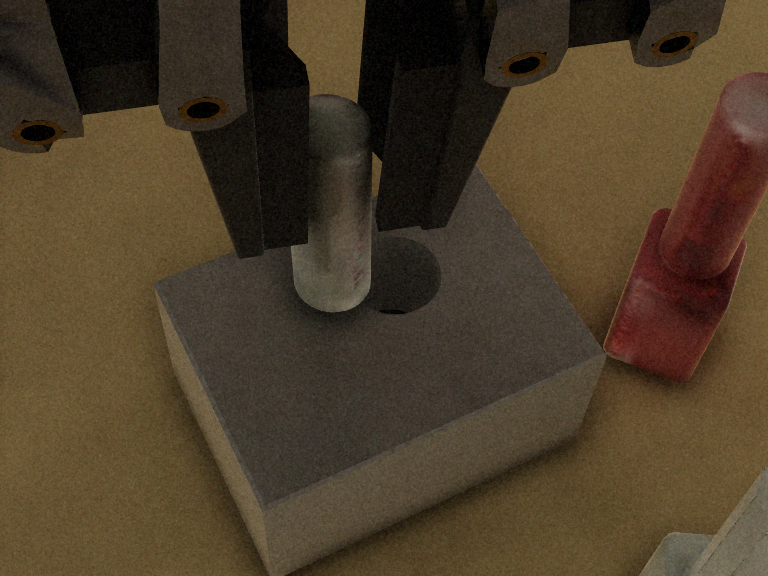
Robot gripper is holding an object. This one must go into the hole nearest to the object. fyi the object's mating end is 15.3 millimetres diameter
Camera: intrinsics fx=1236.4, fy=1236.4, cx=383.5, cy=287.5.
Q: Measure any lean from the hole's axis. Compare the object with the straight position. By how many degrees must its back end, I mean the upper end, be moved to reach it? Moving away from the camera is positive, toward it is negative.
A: -1.6°

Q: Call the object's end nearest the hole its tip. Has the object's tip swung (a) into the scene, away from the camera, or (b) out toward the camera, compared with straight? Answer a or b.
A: b

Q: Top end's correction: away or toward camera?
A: toward

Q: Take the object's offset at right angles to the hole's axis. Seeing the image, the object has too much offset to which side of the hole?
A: The left

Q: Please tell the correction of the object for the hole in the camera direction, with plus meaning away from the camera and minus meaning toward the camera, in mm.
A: +4.7 mm

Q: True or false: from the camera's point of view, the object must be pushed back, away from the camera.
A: True
